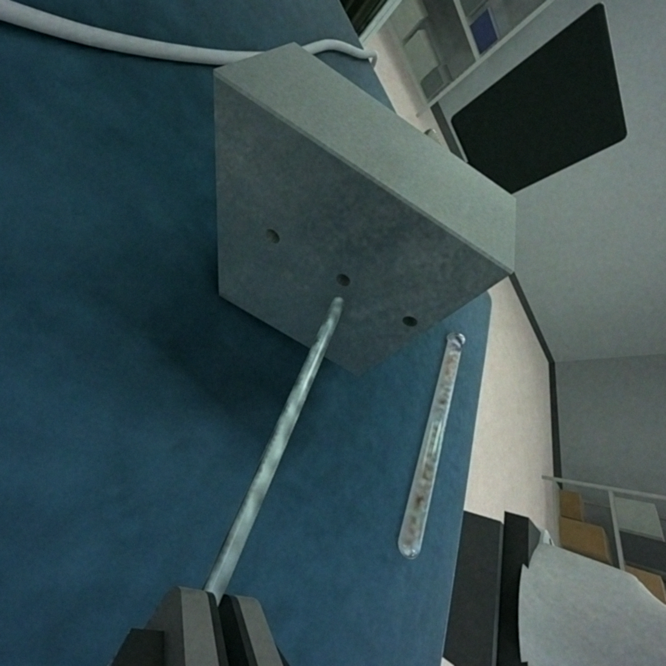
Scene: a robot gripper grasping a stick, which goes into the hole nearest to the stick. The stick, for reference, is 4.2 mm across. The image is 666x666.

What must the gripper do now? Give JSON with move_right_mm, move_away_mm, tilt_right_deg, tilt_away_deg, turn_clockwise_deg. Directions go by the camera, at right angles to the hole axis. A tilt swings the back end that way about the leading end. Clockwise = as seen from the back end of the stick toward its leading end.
{"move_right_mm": -2.4, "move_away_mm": -1.4, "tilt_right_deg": -4, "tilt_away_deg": -1, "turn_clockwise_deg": 0}
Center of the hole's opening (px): (343, 280)
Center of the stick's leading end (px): (340, 300)
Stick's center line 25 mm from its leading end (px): (313, 360)
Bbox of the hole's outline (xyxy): [336, 273, 350, 286]
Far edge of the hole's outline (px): (340, 284)
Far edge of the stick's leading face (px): (338, 303)
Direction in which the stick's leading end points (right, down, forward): [0.33, -0.79, 0.52]
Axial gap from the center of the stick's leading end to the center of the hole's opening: 8 mm
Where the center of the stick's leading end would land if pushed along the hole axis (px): (347, 285)
